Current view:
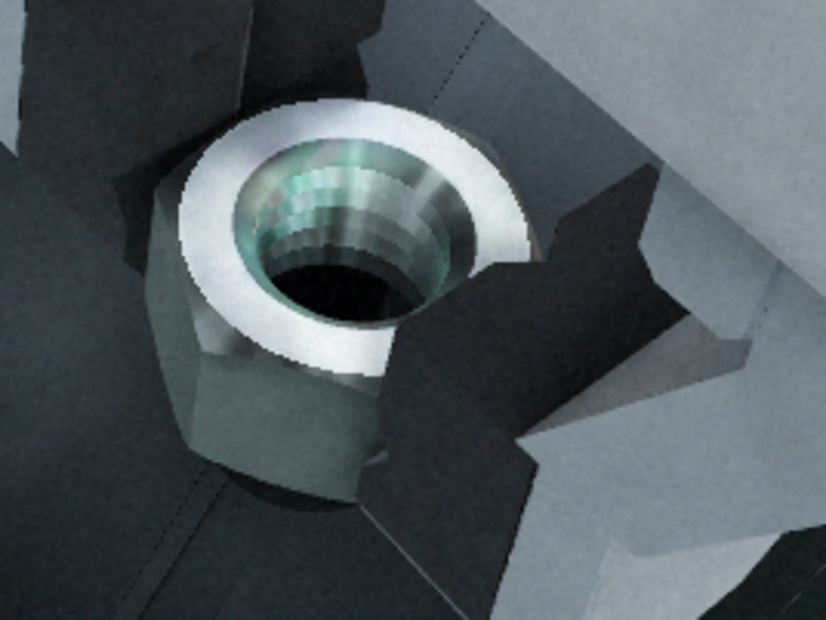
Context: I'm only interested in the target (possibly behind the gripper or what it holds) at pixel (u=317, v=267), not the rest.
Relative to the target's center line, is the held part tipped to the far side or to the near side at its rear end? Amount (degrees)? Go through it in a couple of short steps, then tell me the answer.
If it were straight, the held part would be seen about 32° from end-on
It's seen about 38° from end-on
Its rear end leans 38 - 32 = 6° to the far side, so its lower end points to the near side
Final answer: Far side, 6°

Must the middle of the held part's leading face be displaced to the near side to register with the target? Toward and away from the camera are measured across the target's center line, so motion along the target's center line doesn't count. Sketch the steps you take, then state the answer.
Lower end at (331, 350), target at (317, 267)
Gap along the axis ≈ 2.7 mm
Pushed straight on, it lands at (330, 376)
Its miss has a component of 108.7 px to the near side
Scale that way ≈ 15.13 px/mm
Offset = 108.7 / 15.13 = 7.2 mm
Final answer: No

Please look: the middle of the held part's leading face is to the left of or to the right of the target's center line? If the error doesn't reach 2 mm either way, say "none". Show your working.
Lower end at (331, 350), target at (317, 267)
Gap along the axis ≈ 2.7 mm
Pushed straight on, it lands at (330, 376)
Its miss has a component of 14.6 px right
Scale that way ≈ 17.78 px/mm
Offset = 14.6 / 17.78 = 0.8 mm
Final answer: none
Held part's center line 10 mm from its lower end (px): (354, 232)
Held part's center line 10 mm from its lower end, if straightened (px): (332, 244)
